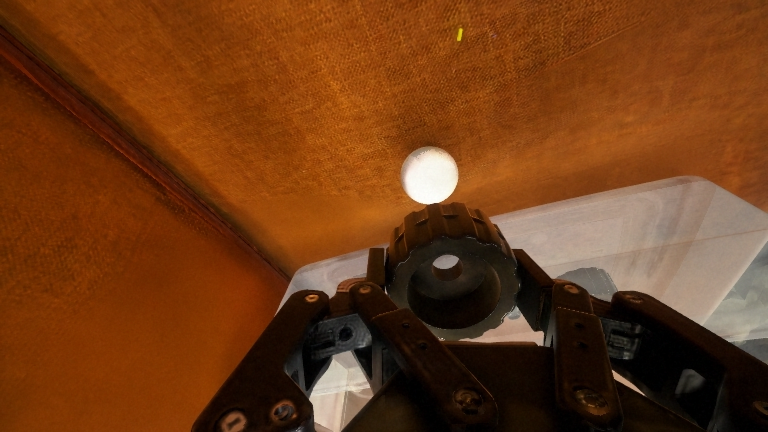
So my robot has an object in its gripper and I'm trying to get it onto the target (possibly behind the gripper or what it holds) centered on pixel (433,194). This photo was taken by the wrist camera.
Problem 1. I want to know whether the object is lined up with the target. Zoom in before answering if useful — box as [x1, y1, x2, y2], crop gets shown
[370, 160, 600, 390]
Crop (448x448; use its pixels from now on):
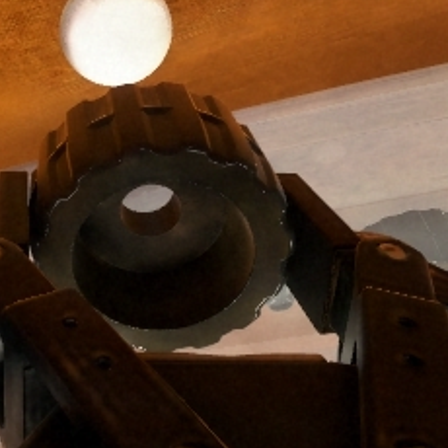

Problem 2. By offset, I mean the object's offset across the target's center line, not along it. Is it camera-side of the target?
No.

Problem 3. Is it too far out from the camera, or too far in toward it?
Too far out from the camera, 3 mm.

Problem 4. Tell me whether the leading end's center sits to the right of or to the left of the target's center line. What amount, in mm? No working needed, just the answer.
left, 3 mm

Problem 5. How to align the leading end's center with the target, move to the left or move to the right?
right

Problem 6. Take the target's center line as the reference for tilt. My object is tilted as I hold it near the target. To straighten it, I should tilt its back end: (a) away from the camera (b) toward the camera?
a

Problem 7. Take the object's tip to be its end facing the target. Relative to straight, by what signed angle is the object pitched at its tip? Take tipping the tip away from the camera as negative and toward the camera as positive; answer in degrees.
-23°
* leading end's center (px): (144, 186)
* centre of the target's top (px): (124, 67)
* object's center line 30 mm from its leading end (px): (161, 255)
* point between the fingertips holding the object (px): (140, 201)
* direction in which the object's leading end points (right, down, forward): [0.05, -0.40, 0.91]
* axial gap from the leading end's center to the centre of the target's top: 43 mm
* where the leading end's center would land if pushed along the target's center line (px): (118, 76)
